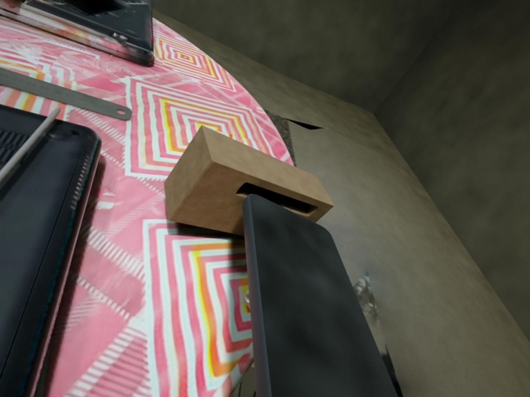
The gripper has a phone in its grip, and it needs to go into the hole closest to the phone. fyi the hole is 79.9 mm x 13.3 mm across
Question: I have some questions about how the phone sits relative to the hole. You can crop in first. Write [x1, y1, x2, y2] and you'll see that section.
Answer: [180, 87, 490, 397]
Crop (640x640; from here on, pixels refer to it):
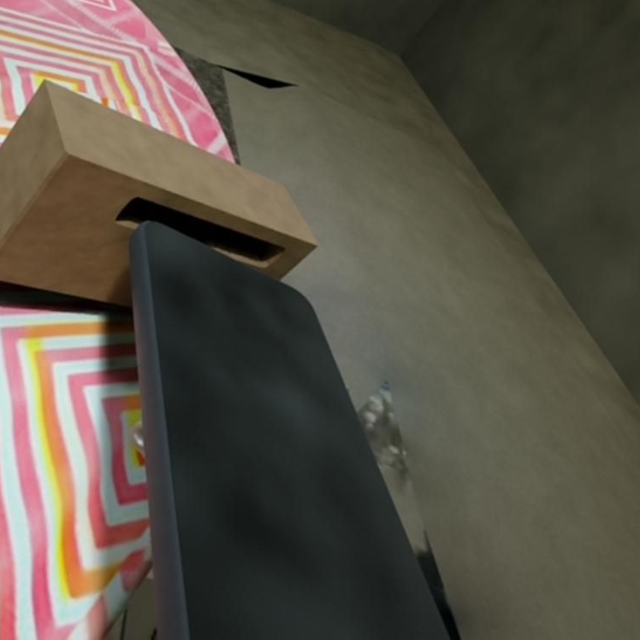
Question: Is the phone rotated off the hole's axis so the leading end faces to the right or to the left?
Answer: Right
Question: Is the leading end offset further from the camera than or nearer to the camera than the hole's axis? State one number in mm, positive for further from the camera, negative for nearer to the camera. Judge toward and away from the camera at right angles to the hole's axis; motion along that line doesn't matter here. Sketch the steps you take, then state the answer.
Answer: Leading end at (222, 262), hole at (208, 236)
Gap along the axis ≈ 15.4 mm
Pushed straight in, it lands at (208, 231)
Its miss has a component of 4.7 px nearer to the camera
Scale that way ≈ 1.64 px/mm
Offset = 4.7 / 1.64 = 2.9 mm
So: -2.9
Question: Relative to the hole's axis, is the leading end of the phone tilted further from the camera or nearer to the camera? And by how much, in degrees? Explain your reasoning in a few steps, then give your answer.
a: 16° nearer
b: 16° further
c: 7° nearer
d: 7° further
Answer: If it were straight, the phone would be seen about 56° from end-on
It's seen about 40° from end-on
Its rear end leans 56 - 40 = 16° nearer to the camera, so its leading end points further from the camera
So: b
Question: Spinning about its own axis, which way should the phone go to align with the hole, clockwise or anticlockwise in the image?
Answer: It should go clockwise.
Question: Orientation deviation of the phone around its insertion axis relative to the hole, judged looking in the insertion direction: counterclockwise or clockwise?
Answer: counterclockwise
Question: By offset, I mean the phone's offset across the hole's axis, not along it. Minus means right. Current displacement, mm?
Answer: -0.8 mm
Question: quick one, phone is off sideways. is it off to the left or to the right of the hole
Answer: to the right
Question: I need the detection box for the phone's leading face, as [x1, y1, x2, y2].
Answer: [135, 215, 300, 303]
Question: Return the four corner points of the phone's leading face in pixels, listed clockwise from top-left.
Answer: (148, 215), (300, 289), (286, 303), (135, 233)
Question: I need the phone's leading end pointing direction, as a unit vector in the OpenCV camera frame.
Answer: [-0.10, -0.58, 0.80]
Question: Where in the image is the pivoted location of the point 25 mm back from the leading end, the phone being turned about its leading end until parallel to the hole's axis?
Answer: (249, 320)
